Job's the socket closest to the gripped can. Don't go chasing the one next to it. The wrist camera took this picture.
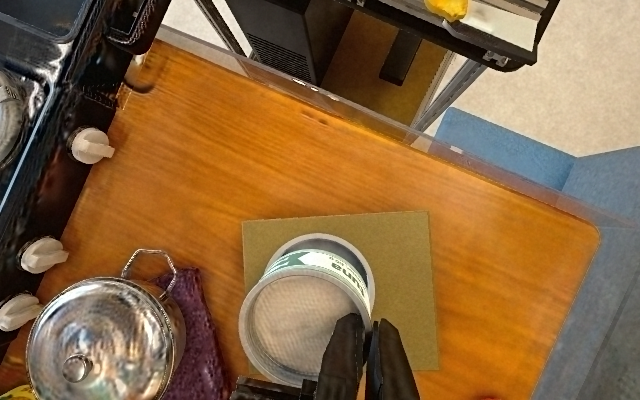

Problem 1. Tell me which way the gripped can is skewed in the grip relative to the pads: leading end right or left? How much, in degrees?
right, 1°
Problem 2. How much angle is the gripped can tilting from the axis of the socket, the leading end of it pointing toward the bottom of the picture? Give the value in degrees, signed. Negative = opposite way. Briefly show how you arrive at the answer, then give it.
Leading end at x=313, y=301
30 mm back along its center line: x=304, y=331
If it were straight, that would be at x=307, y=318
The difference has a component of 13.8 px toward the bottom of the picture
At about 2.1 px/mm, that's 13.8 / 2.1 = 6.6 mm
Its back end leans asin(6.6 / 30) = 13° that way, so its leading end points toward the top of the picture
Answer: -13
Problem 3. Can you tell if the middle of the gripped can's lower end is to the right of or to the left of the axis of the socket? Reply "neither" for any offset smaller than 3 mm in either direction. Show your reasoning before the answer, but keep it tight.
Leading end at x=313, y=301, socket at x=317, y=290
Gap along the axis ≈ 25.9 mm
Pushed straight in, it lands at x=317, y=290
Its miss has a component of 0.6 px left
Scale that way ≈ 1.52 px/mm
Offset = 0.6 / 1.52 = 0.4 mm
Answer: neither
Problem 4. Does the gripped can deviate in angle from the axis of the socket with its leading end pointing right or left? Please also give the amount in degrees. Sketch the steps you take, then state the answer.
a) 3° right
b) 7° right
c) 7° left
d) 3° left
Leading end at x=313, y=301
30 mm back along its center line: x=304, y=331
If it were straight, that would be at x=307, y=318
The difference has a component of 3.3 px left
At about 2.06 px/mm, that's 3.3 / 2.06 = 1.6 mm
Its back end leans asin(1.6 / 30) = 3° that way, so its leading end points right
Answer: a
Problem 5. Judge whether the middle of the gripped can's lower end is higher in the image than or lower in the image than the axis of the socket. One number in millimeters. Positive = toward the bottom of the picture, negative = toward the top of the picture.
-0.1
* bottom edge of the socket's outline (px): x=317, y=344
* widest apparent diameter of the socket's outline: 106 px
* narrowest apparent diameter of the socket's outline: 103 px
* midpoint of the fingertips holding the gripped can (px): x=364, y=333
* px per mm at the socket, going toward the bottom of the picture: 1.5
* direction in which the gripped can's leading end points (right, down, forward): [0.13, -0.18, 0.97]
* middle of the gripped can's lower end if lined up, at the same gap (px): x=313, y=301
